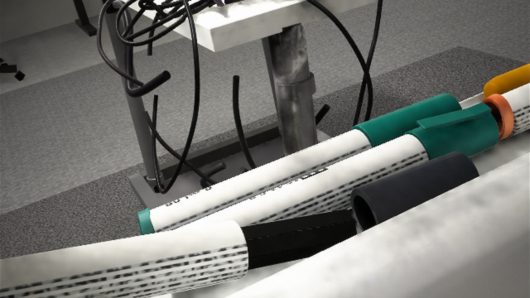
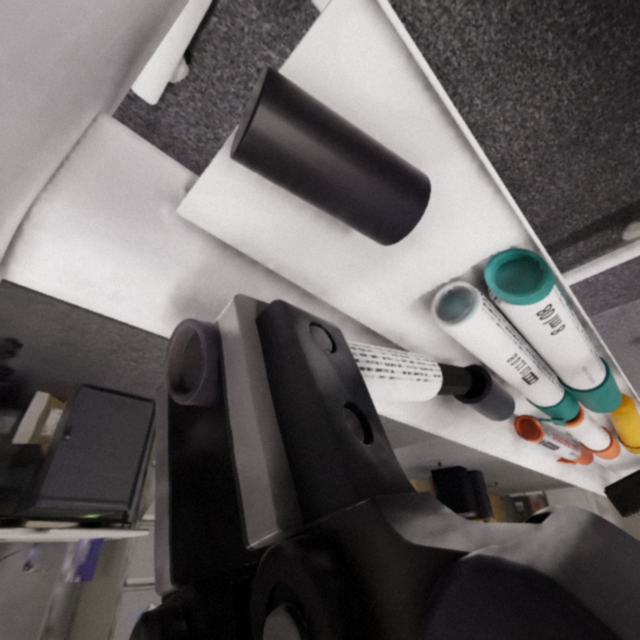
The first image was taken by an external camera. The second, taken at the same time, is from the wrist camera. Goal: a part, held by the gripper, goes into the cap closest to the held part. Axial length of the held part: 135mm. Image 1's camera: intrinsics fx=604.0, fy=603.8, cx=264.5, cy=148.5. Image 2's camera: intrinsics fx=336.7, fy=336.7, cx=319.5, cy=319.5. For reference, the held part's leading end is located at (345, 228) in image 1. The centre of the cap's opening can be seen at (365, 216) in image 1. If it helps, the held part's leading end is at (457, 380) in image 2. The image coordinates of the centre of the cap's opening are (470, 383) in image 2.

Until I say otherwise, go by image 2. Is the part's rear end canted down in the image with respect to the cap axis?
yes
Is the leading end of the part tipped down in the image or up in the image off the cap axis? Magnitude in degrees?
up, 15°
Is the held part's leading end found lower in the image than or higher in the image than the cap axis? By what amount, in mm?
lower, 1 mm
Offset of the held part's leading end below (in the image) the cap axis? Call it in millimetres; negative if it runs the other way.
1
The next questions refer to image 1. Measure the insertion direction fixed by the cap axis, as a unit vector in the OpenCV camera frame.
[0.91, -0.33, 0.25]
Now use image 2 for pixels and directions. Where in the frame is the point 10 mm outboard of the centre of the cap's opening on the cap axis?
(462, 377)
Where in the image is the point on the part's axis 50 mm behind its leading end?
(406, 376)
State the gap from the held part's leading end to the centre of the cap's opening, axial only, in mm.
9 mm
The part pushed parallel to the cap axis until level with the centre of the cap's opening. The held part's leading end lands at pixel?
(464, 386)
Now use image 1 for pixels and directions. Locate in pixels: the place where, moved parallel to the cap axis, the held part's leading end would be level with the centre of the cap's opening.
(370, 218)
